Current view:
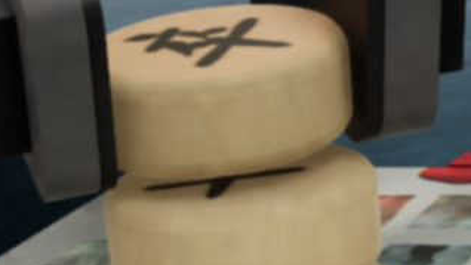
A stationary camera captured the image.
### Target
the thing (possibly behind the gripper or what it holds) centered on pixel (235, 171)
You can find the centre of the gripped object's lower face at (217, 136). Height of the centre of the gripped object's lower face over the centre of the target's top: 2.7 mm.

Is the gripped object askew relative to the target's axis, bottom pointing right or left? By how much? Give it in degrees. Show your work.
Bottom at (217, 136)
10 mm back along its center line: (207, 36)
If it were straight, that would be at (205, 33)
The difference has a component of 1.5 px right
At about 10.82 px/mm, that's 1.5 / 10.82 = 0.1 mm
Its tail end leans asin(0.1 / 10) = 1° that way, so its bottom points left
Answer: 1 degree left
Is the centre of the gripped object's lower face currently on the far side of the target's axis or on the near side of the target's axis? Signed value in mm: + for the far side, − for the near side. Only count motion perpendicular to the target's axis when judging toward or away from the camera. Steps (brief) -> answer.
Bottom at (217, 136), target at (235, 171)
Gap along the axis ≈ 2.7 mm
Pushed straight on, it lands at (220, 163)
Its miss has a component of 9.6 px to the far side
Scale that way ≈ 2.63 px/mm
Offset = 9.6 / 2.63 = 3.7 mm
Answer: 3.7
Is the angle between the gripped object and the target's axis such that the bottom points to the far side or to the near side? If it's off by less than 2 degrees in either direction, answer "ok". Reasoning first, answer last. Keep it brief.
Bottom at (217, 136)
10 mm back along its center line: (207, 36)
If it were straight, that would be at (205, 33)
The difference has a component of 1.8 px to the near side
At about 1.86 px/mm, that's 1.8 / 1.86 = 1.0 mm
Its tail end leans asin(1.0 / 10) = 6° that way, so its bottom points to the far side
Answer: far side
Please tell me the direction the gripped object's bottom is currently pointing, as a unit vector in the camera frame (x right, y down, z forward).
[0.17, 0.91, 0.38]
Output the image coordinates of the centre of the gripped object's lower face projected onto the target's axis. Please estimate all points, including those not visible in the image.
(232, 143)
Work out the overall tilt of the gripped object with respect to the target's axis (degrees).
6
